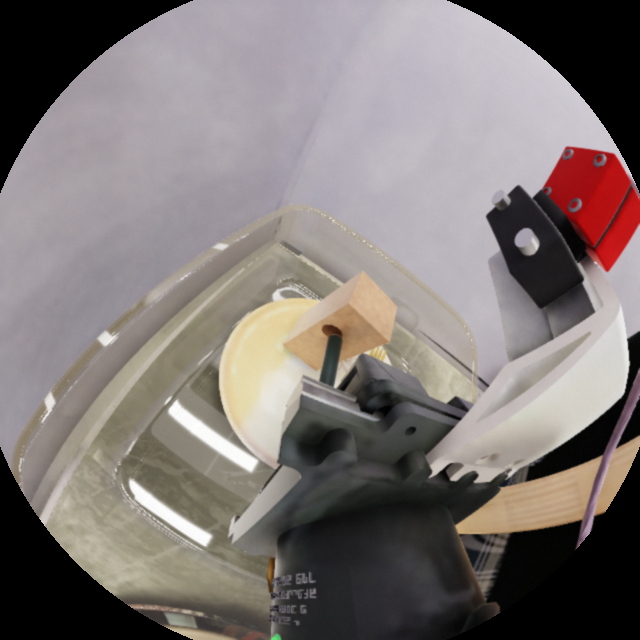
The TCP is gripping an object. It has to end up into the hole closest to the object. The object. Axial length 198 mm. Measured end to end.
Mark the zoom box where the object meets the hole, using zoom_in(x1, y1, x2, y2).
zoom_in(270, 290, 370, 390)
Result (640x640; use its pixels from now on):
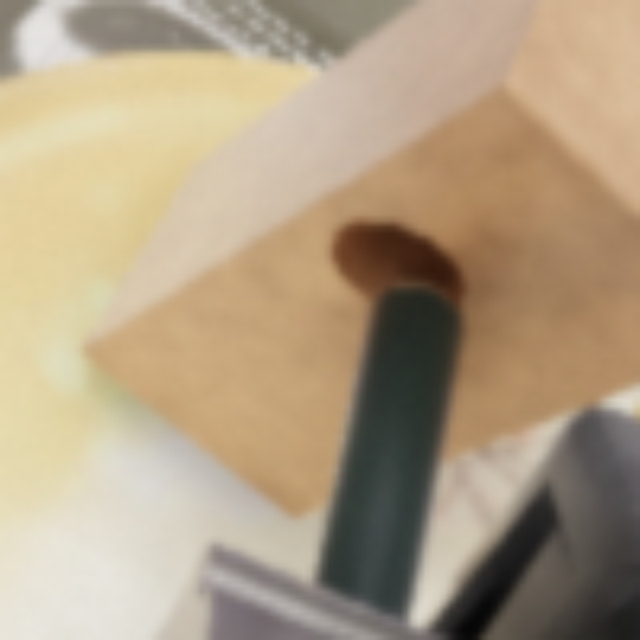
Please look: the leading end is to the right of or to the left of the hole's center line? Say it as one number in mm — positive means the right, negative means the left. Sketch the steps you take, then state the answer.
Leading end at [421, 300], hole at [398, 270]
Gap along the axis ≈ 2.3 mm
Pushed straight in, it lands at [427, 288]
Its miss has a component of 34.2 px to the right
Scale that way ≈ 7.57 px/mm
Offset = 34.2 / 7.57 = 4.5 mm
Answer: 4.5
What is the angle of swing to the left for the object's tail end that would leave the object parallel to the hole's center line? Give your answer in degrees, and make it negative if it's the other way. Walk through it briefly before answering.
Leading end at [421, 300]
30 mm back along its center line: [385, 486]
If it were straight, that would be at [342, 480]
The difference has a component of 40.7 px to the right
At about 8.39 px/mm, that's 40.7 / 8.39 = 4.9 mm
Its tail end leans asin(4.9 / 30) = 9° that way, so its leading end points to the left
Answer: 9
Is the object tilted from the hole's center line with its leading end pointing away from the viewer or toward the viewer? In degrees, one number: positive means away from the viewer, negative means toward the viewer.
4
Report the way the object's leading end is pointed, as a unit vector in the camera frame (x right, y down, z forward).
[0.19, -0.69, 0.70]
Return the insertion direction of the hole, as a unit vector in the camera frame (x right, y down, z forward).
[0.36, -0.67, 0.65]
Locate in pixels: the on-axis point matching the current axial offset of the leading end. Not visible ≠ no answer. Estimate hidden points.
[392, 282]
